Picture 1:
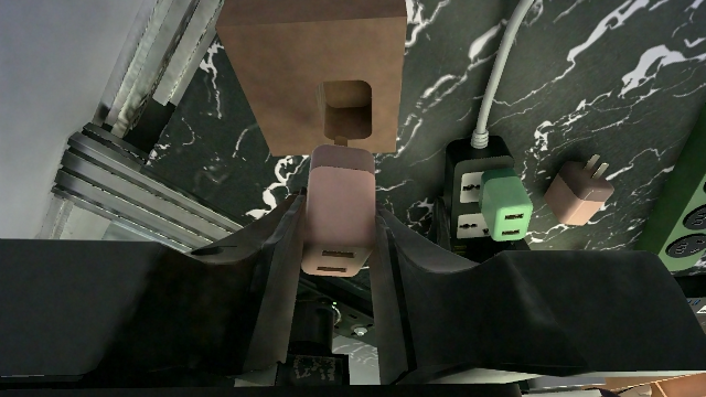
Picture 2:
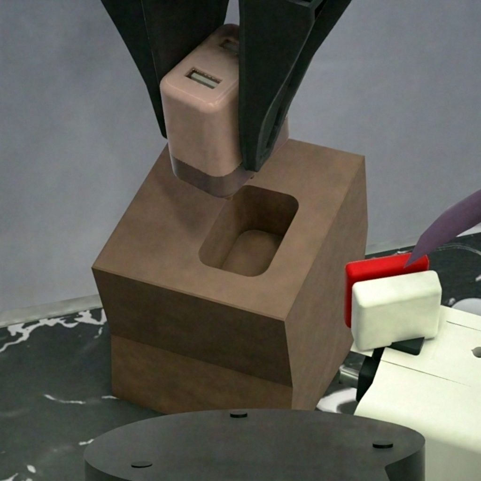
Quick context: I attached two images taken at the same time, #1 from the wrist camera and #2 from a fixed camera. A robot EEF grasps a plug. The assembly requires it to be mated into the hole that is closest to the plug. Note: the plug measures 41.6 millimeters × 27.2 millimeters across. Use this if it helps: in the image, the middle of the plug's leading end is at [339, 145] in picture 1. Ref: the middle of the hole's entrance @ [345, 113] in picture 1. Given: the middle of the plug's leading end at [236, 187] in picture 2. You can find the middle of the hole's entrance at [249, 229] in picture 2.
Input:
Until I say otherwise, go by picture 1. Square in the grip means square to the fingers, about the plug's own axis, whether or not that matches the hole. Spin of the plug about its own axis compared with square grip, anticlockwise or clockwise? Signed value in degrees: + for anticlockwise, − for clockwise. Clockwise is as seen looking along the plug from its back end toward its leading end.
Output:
-9.1

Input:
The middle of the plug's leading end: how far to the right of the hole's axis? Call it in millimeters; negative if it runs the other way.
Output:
-2.8

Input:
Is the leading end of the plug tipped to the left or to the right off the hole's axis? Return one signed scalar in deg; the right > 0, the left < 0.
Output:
-0.3

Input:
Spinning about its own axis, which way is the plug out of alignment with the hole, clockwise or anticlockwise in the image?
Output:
It's out clockwise.

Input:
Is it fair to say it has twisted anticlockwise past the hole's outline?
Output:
No

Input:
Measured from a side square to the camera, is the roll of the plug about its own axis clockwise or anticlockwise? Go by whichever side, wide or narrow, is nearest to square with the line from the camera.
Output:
Clockwise

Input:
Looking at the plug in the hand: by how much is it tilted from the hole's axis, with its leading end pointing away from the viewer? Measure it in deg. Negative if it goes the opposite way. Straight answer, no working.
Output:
0.9

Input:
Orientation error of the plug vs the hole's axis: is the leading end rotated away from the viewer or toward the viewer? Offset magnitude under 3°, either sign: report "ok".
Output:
ok

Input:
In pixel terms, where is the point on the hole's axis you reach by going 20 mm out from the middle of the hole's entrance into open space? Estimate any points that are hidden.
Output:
[344, 142]

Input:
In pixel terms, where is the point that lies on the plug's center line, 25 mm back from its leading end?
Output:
[337, 187]

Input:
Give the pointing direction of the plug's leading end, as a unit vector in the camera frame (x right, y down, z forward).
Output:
[0.00, -0.86, 0.52]

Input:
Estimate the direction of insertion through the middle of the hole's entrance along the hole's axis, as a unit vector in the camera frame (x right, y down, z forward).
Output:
[0.01, -0.86, 0.50]

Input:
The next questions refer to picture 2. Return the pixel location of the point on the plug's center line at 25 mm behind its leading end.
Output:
[229, 138]

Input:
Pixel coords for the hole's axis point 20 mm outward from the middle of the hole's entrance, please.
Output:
[243, 194]

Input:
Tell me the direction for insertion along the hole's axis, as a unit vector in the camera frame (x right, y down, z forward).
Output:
[0.10, 0.64, 0.76]

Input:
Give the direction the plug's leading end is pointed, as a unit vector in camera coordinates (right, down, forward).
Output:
[0.09, 0.65, 0.75]

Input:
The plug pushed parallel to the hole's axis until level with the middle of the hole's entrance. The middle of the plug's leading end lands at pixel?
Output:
[242, 226]

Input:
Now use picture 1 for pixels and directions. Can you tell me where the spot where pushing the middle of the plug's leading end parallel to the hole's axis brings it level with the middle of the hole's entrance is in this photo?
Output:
[340, 112]
